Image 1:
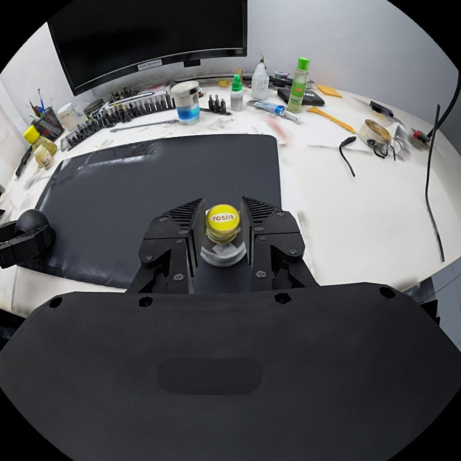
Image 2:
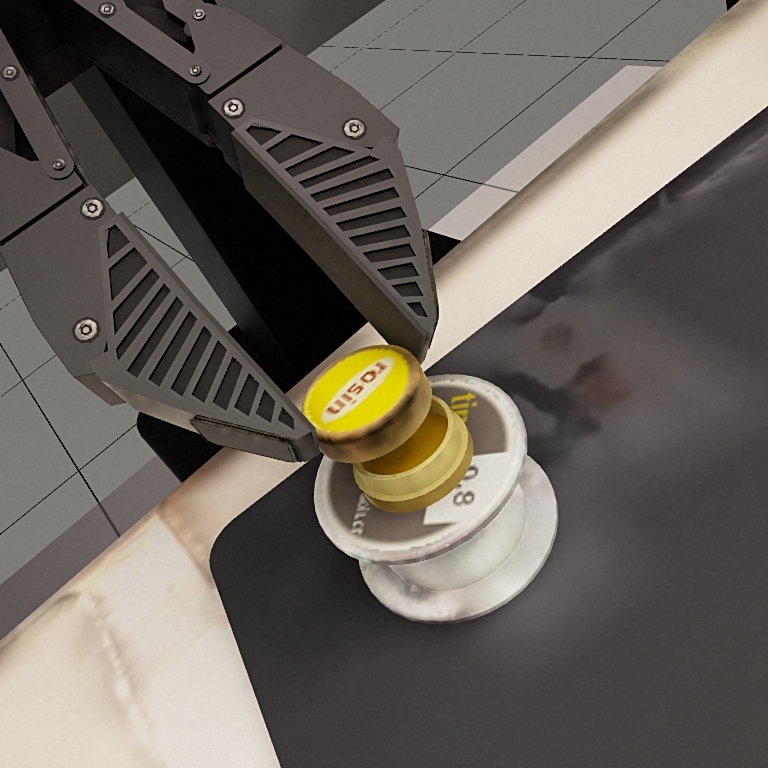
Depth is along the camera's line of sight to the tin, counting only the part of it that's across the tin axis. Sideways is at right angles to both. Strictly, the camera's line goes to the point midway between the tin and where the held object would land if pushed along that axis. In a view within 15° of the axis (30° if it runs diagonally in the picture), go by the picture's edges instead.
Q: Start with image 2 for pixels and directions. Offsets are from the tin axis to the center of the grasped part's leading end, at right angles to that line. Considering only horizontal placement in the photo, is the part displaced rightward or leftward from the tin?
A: It's displaced leftward.
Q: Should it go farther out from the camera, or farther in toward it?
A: Farther in toward the camera, 1.9 mm.
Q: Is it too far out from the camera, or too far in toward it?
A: Too far out from the camera, 1.9 mm.
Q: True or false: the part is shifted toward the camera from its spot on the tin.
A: False
